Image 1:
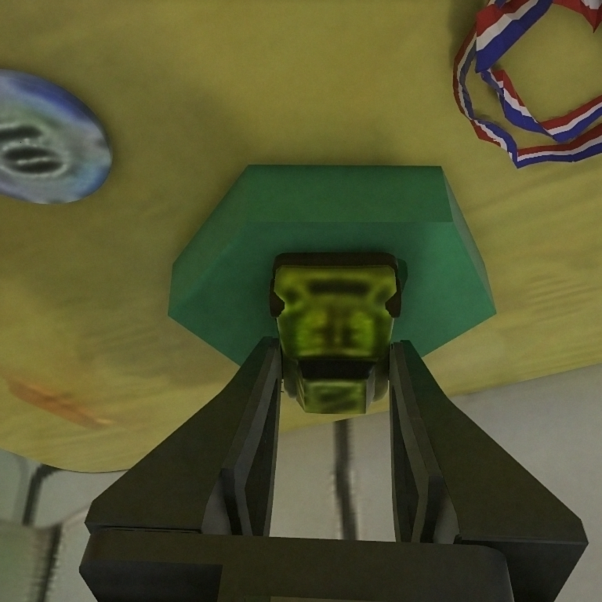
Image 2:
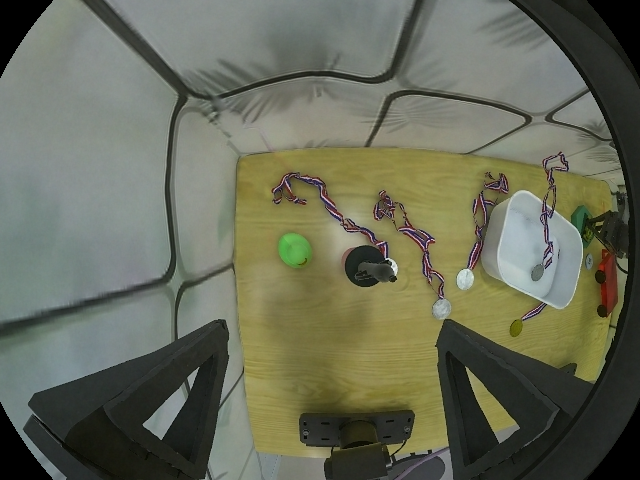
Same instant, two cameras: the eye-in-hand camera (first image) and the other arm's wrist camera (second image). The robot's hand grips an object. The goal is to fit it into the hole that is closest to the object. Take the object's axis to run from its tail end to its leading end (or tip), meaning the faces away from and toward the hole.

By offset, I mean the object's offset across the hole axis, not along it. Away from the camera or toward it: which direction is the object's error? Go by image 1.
Toward the camera.
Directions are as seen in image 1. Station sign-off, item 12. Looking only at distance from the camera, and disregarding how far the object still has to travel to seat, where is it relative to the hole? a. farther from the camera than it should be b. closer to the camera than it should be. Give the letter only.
b
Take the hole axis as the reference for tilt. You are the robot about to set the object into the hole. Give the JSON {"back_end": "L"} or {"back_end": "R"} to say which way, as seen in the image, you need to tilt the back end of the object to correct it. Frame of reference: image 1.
{"back_end": "R"}
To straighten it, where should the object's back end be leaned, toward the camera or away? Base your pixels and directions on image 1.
It should be leaned away from the camera.
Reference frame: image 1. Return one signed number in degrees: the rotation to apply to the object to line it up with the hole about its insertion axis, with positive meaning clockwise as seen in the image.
6
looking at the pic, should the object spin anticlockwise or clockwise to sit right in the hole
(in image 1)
clockwise
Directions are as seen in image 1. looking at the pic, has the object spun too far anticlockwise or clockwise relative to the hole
anticlockwise
